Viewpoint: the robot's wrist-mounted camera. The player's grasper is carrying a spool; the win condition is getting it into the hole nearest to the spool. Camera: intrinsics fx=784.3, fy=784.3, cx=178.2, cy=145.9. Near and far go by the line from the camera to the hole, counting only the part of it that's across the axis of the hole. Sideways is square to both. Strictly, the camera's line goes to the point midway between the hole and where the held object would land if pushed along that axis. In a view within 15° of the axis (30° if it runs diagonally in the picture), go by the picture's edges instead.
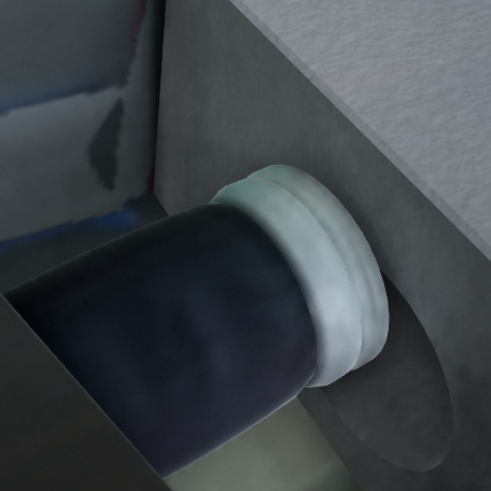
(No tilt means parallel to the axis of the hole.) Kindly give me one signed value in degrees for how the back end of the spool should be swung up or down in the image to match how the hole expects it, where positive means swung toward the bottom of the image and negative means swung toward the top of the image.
-2.5°
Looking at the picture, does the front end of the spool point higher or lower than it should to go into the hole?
higher
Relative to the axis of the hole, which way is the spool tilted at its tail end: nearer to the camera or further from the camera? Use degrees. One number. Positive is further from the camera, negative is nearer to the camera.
-1.2
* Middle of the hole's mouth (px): [359, 352]
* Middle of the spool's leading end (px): [315, 261]
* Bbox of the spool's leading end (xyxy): [251, 161, 393, 360]
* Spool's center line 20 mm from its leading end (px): [130, 358]
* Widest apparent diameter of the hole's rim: 262 px
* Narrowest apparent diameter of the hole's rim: 119 px
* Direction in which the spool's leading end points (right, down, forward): [0.84, -0.34, 0.42]
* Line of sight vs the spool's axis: 59.9 degrees
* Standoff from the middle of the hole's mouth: 1.4 mm
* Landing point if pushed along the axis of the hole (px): [327, 256]
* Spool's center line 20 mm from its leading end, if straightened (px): [125, 349]
